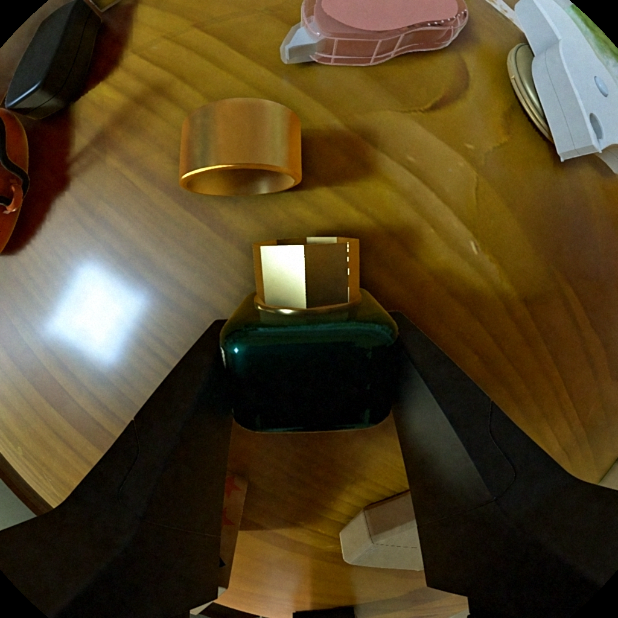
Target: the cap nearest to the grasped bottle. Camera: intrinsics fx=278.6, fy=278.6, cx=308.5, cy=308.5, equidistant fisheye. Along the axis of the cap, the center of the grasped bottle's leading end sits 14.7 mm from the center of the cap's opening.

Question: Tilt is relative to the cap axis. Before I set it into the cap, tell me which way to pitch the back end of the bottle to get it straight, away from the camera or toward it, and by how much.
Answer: Toward the camera by 5°
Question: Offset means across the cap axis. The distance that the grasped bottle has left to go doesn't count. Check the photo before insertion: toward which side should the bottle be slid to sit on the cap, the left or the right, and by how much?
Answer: The left, 15.6 mm
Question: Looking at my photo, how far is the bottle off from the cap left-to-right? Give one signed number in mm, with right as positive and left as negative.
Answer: +15.6 mm
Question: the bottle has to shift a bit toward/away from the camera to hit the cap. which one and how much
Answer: away, 3.2 mm
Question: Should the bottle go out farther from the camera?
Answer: Yes
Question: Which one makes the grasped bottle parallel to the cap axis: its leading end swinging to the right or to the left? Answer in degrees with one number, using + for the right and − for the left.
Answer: 1
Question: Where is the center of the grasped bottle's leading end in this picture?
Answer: [305, 239]
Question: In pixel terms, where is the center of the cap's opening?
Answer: [240, 184]
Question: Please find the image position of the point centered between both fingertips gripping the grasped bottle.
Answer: [300, 329]
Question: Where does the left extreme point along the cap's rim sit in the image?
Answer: [187, 188]
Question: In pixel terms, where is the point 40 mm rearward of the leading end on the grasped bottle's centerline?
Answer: [310, 386]
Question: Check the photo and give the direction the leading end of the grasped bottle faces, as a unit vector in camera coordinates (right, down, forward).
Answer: [-0.03, -0.96, -0.29]
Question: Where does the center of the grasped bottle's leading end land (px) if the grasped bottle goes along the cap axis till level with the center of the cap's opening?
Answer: [304, 179]
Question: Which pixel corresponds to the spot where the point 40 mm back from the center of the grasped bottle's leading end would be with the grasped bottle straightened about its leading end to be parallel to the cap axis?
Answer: [308, 392]
